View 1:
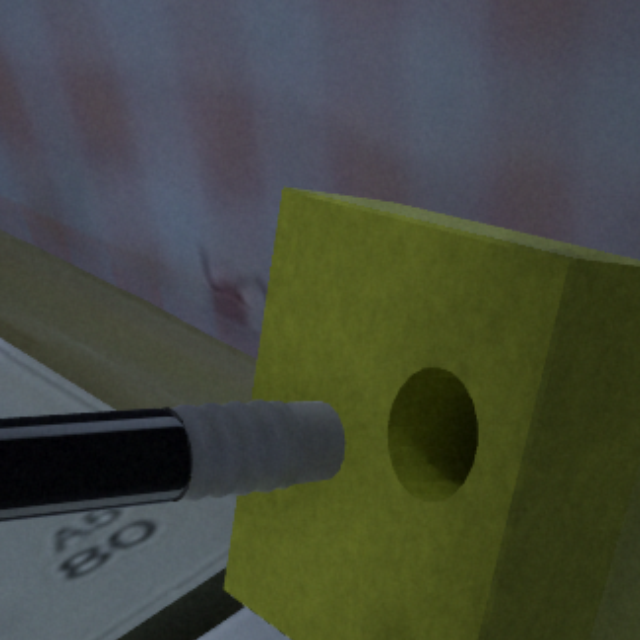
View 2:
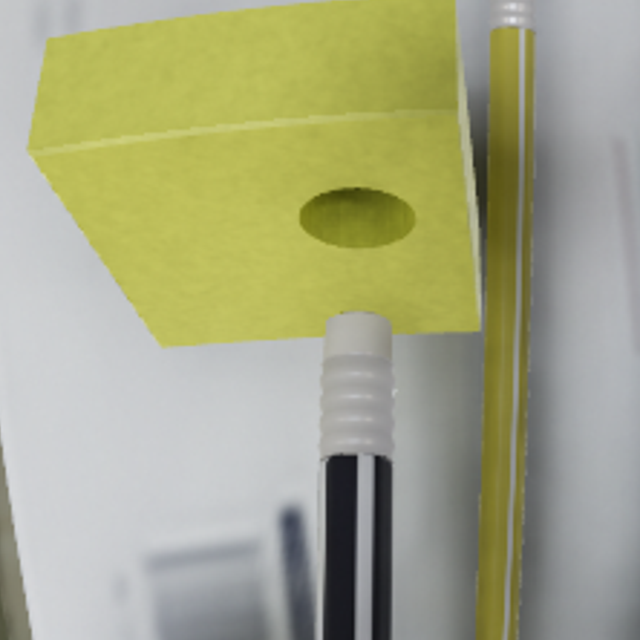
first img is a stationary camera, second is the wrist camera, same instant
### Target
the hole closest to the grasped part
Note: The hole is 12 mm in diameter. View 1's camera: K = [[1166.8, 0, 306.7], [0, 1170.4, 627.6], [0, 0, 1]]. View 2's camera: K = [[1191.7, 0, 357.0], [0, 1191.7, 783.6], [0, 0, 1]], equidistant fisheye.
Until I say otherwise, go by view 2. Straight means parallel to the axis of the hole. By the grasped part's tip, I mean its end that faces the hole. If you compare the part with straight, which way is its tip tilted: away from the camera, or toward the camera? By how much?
Toward the camera, 4 degrees
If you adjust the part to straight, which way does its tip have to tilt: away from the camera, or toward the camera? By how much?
Away from the camera, 4 degrees
